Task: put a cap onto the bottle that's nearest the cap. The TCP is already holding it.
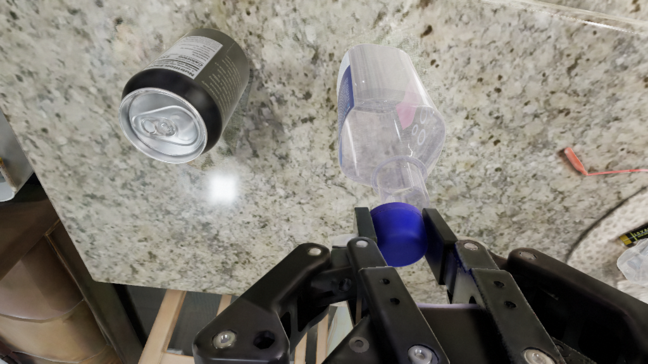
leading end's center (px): (392,221)
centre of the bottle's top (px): (405,203)
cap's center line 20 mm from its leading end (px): (398,253)
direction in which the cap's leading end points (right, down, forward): [0.02, -0.69, 0.73]
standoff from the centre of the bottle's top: 5.2 mm
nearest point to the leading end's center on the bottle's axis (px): (406,210)
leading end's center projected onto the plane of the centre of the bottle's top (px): (391,214)
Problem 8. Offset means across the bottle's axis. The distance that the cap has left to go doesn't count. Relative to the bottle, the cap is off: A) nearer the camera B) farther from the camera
B
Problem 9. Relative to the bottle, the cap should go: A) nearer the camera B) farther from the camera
A
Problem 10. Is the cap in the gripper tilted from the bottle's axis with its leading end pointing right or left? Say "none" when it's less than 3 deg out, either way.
none
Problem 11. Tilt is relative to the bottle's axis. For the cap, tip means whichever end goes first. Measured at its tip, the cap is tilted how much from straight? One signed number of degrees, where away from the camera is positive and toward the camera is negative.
-4°
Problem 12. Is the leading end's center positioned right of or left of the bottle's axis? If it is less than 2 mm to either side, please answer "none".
left
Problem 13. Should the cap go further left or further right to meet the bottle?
right
